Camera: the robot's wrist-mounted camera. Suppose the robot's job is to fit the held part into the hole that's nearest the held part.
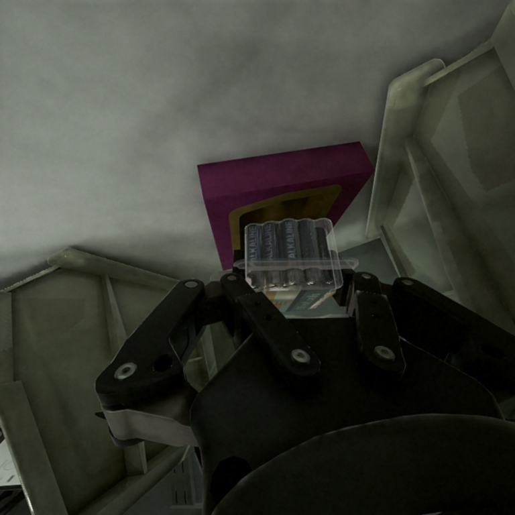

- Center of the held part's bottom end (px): (282, 242)
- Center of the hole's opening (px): (278, 228)
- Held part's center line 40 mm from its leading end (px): (287, 295)
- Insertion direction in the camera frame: [-0.24, -0.91, 0.34]
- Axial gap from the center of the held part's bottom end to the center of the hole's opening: 12 mm
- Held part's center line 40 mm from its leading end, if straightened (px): (298, 294)
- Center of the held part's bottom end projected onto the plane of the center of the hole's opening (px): (278, 227)

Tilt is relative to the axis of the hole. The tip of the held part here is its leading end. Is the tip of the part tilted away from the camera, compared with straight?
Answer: Yes

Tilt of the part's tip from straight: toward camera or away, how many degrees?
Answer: Away, 6°

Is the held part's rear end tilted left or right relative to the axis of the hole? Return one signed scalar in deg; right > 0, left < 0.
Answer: -11

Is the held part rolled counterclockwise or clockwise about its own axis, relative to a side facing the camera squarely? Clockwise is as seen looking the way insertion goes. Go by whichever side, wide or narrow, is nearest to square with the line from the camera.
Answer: Clockwise
